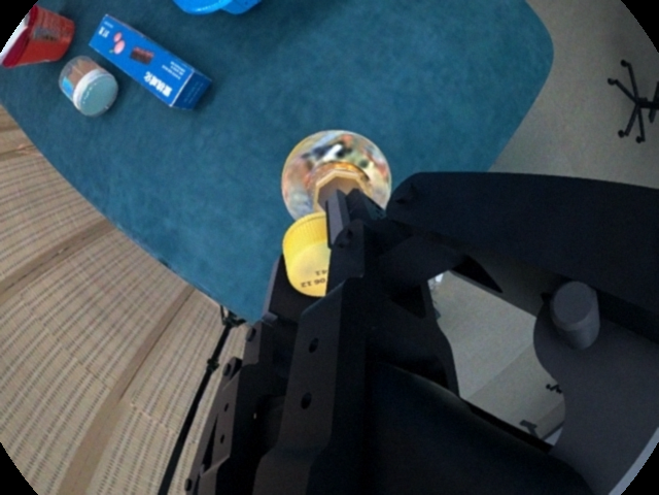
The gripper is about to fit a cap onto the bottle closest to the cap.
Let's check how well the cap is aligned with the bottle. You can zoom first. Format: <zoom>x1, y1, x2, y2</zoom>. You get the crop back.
<zoom>200, 150, 420, 370</zoom>
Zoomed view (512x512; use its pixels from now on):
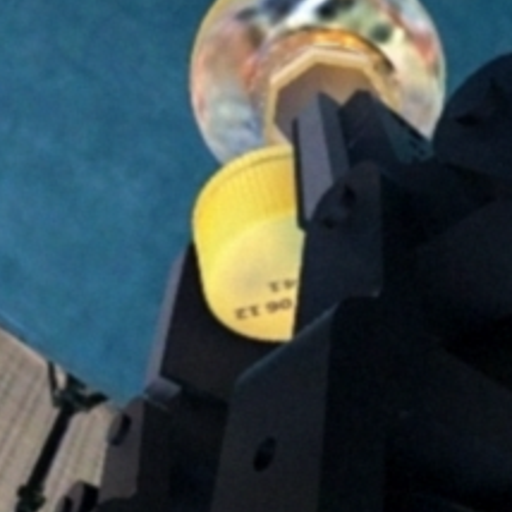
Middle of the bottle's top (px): [331, 121]
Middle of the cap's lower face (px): [279, 216]
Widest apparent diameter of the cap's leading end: 173 px
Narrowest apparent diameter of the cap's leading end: 130 px
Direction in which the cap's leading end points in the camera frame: [-0.22, -0.65, 0.73]
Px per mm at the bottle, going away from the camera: 5.4
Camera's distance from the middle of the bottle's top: 11.1 cm
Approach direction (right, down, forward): [-0.01, -0.38, 0.93]
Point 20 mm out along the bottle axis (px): [339, 150]
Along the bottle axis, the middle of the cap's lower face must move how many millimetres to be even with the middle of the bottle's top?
Hard to tell when looking along the axis: roughly 0 to 10 mm. A side view would settle it.
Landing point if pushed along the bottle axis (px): [280, 202]
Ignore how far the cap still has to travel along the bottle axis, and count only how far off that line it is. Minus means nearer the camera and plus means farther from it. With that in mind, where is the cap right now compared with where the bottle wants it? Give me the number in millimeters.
+15 mm
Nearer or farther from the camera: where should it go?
nearer
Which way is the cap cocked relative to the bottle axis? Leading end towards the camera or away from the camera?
Towards
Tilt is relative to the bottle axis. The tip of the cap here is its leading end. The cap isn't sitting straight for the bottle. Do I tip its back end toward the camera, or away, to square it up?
Toward
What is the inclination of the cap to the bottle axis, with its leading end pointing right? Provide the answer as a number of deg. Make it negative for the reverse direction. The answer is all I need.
-10.5
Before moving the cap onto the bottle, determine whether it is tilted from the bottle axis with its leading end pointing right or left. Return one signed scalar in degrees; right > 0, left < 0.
-10.5
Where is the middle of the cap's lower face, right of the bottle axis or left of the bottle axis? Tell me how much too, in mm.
11 mm left
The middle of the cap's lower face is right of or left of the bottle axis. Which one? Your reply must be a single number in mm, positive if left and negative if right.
11
